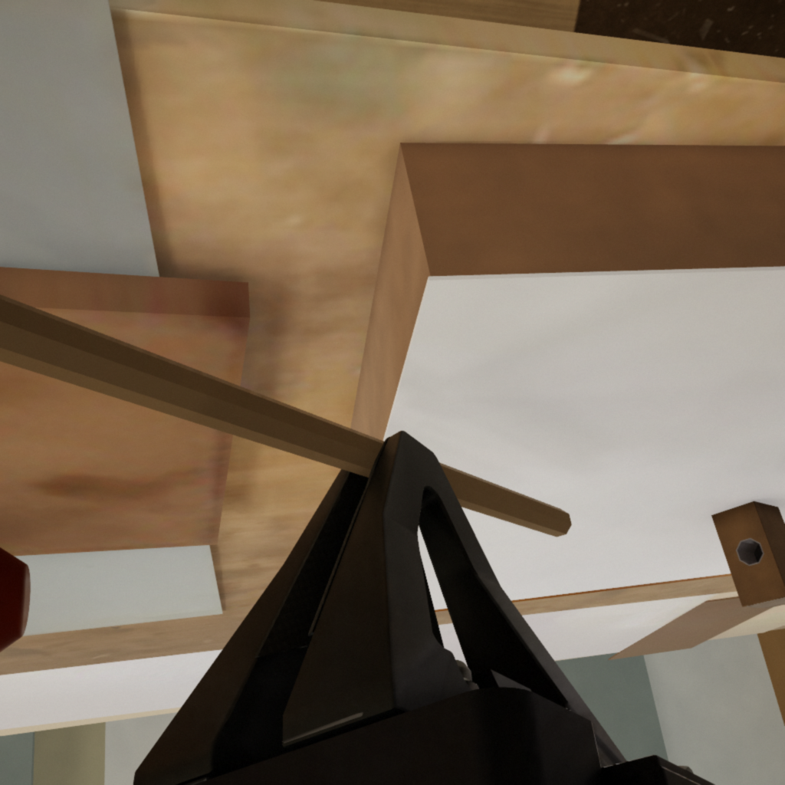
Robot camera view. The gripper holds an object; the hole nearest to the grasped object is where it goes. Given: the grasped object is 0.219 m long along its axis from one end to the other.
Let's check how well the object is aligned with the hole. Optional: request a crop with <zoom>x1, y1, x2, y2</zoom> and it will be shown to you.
<zoom>395, 395, 785, 785</zoom>
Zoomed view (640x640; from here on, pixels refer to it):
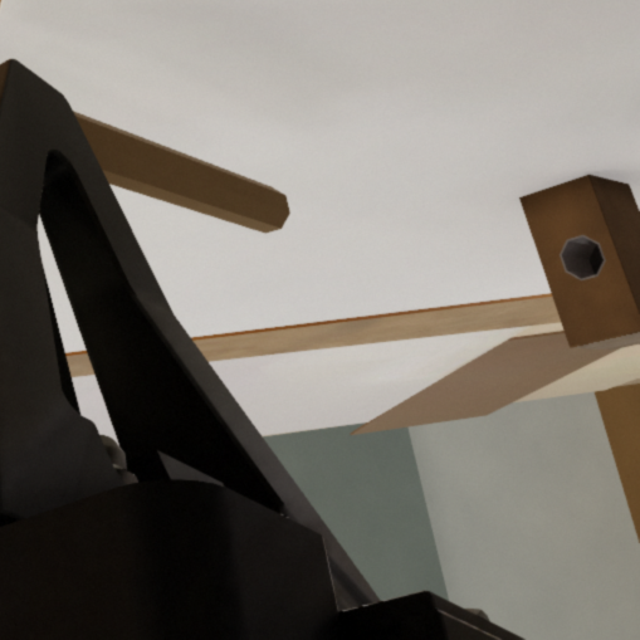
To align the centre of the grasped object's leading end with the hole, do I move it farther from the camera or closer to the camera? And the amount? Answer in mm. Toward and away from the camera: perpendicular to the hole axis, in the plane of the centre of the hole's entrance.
3.2 mm closer
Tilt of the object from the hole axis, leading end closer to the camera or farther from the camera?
Farther
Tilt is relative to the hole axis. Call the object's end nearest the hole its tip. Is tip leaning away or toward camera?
away
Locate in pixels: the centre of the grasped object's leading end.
(268, 210)
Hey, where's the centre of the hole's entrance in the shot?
(582, 257)
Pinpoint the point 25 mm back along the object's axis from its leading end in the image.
(205, 188)
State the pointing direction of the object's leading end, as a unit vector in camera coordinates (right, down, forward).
[0.63, 0.30, 0.72]
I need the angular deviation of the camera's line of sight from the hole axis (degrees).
25
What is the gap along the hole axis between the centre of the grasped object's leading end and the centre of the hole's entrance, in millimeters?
125.3
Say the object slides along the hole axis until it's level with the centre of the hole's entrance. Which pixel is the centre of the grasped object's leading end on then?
(569, 256)
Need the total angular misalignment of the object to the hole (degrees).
12
